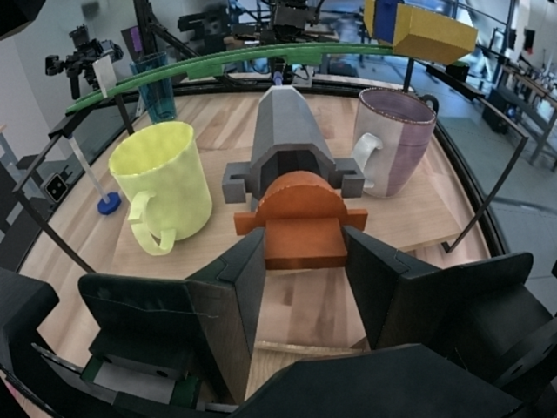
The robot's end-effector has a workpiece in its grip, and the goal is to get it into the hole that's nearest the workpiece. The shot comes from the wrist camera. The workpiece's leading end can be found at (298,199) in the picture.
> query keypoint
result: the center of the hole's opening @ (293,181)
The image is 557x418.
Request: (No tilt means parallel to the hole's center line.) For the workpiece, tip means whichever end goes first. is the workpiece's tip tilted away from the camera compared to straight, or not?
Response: yes

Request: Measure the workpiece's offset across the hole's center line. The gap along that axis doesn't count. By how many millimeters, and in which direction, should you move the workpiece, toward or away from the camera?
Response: 6 mm toward the camera

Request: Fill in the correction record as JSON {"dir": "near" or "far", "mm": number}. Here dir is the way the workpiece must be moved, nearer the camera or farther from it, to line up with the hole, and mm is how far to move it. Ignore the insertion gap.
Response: {"dir": "near", "mm": 6}

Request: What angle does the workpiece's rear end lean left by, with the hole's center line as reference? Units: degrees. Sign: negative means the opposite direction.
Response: 1

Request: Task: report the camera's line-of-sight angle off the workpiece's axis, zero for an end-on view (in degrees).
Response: 35°

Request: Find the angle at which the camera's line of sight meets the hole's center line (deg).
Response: 34°

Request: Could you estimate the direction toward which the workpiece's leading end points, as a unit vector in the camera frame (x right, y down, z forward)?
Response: [0.00, -0.60, 0.80]

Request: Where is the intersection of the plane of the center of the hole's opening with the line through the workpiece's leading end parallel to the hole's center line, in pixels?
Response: (297,189)

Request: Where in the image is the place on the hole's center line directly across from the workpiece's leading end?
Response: (294,191)

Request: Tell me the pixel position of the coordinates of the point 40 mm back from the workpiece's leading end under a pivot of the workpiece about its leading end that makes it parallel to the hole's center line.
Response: (307,256)
